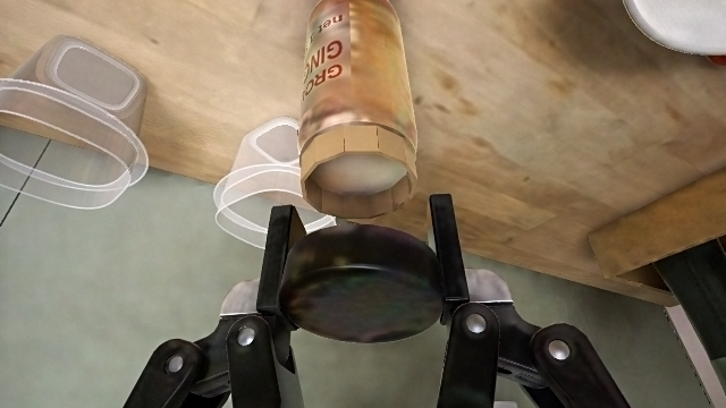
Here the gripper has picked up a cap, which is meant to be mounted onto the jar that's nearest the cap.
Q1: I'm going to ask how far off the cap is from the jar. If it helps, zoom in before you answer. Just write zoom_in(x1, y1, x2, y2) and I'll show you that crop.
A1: zoom_in(200, 70, 510, 380)
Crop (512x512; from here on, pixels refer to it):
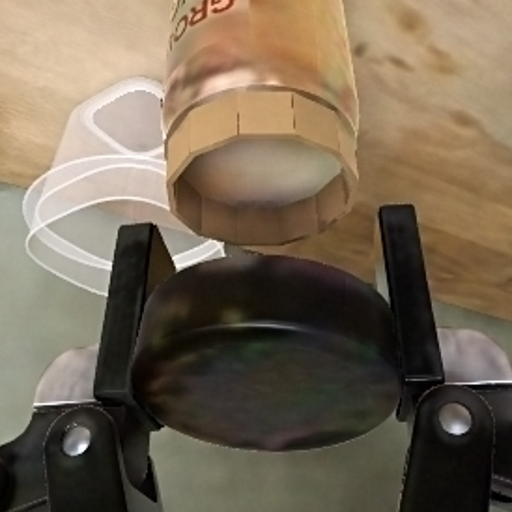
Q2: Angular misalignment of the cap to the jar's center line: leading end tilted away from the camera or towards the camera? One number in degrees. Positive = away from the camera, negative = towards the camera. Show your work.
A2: If it were straight, the cap would be seen about 66° from end-on
It's seen about 59° from end-on
Its rear end leans 66 - 59 = 7° towards the camera, so its leading end points away from the camera
=> +7
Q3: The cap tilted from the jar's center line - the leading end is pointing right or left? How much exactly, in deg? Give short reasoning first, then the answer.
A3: Leading end at [269, 328]
10 mm back along its center line: [267, 376]
If it were straight, that would be at [271, 379]
The difference has a component of 4.4 px left
At about 5.46 px/mm, that's 4.4 / 5.46 = 0.8 mm
Its rear end leans asin(0.8 / 10) = 5° that way, so its leading end points right
=> right, 5°
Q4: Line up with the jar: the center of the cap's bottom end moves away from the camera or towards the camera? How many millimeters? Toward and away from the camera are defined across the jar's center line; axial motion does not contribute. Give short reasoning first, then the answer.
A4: Leading end at [269, 328], jar at [263, 196]
Gap along the axis ≈ 31.0 mm
Pushed straight on, it lands at [262, 197]
Its miss has a component of 1.6 px away from the camera
Scale that way ≈ 2.68 px/mm
Offset = 1.6 / 2.68 = 0.6 mm
=> towards, 0.6 mm
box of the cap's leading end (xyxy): [143, 252, 396, 385]
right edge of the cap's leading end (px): [395, 331]
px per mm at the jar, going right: 4.6
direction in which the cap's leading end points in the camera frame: [0.04, -0.76, 0.65]
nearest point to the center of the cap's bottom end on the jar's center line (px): [270, 327]
